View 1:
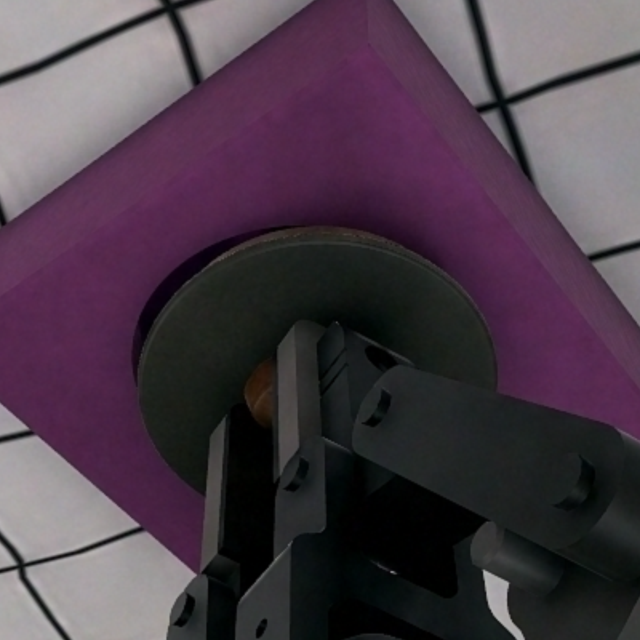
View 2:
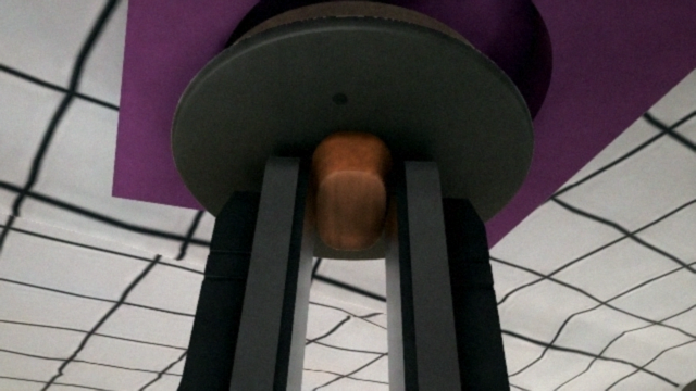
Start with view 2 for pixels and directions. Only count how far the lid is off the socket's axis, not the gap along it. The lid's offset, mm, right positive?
-6 mm

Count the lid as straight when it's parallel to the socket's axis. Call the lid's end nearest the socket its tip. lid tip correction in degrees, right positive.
-5

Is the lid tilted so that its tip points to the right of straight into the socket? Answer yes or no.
yes
